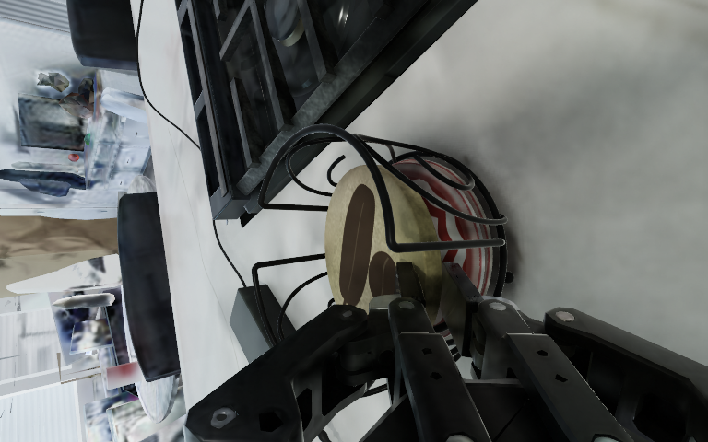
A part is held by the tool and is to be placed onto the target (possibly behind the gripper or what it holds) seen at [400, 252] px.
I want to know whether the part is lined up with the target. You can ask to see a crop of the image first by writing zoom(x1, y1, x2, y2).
zoom(210, 120, 520, 430)
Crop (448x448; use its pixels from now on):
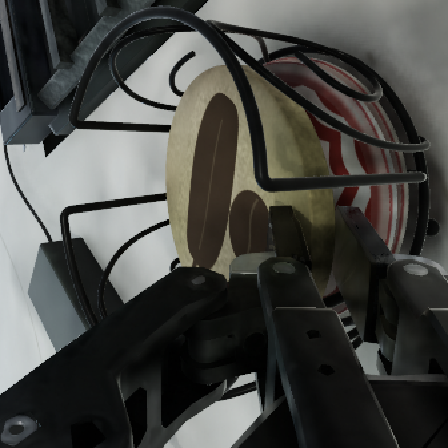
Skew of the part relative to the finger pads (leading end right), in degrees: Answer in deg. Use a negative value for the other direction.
61
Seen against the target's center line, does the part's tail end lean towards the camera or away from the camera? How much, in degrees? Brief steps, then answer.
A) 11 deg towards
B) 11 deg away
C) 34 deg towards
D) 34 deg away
If it were straight, the part would be seen about 47° from end-on
It's seen about 58° from end-on
Its tail end leans 58 - 47 = 11° away from the camera, so its leading end points towards the camera
Final answer: B
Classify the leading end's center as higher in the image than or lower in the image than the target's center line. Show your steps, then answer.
Leading end at [244, 199], target at [275, 191]
Gap along the axis ≈ 16.7 mm
Pushed straight on, it lands at [275, 195]
Its miss has a component of 3.7 px down in the image
Scale that way ≈ 2.56 px/mm
Offset = 3.7 / 2.56 = 1.4 mm
Final answer: Lower
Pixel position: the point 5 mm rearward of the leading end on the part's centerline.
[233, 201]
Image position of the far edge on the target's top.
[195, 202]
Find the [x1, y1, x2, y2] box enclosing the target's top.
[194, 60, 392, 323]
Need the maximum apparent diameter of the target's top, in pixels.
265
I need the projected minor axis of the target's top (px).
195
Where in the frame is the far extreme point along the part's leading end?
[186, 206]
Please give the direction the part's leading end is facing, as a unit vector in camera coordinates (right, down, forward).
[0.87, -0.07, 0.48]
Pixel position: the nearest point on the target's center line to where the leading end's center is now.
[244, 195]
